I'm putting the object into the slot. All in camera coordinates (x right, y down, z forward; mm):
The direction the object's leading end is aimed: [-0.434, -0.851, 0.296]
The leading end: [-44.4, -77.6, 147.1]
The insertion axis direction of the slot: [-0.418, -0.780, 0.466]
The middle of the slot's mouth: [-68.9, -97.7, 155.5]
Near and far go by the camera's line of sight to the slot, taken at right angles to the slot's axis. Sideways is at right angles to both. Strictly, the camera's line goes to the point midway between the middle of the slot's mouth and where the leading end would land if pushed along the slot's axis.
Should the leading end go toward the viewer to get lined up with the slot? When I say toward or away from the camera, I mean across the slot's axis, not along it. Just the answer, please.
yes

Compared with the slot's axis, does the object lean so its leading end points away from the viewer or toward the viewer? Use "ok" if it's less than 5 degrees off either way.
toward

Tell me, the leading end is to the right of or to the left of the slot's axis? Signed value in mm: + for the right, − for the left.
12.6
